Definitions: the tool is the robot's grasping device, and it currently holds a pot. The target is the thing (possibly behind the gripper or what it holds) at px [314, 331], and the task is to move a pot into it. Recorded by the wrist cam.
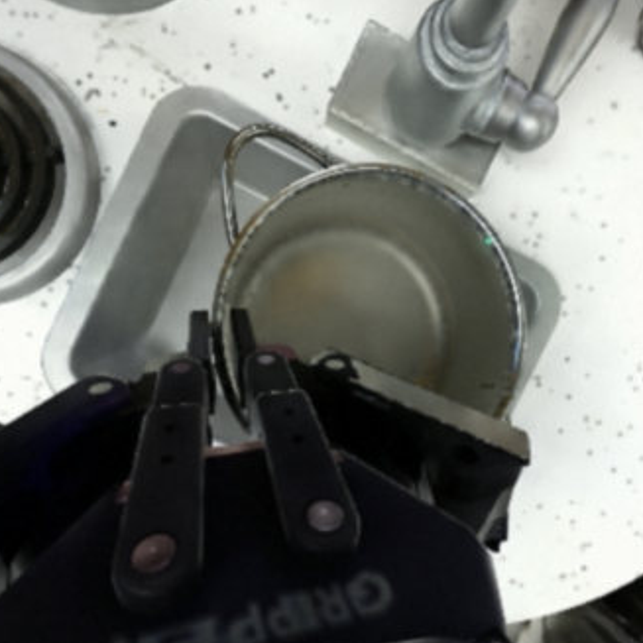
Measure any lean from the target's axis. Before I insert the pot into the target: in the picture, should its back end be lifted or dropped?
Dropped
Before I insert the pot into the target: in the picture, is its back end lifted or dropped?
Lifted
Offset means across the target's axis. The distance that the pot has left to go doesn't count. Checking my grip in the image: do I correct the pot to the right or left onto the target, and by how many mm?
Left, 14.1 mm
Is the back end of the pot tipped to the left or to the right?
right
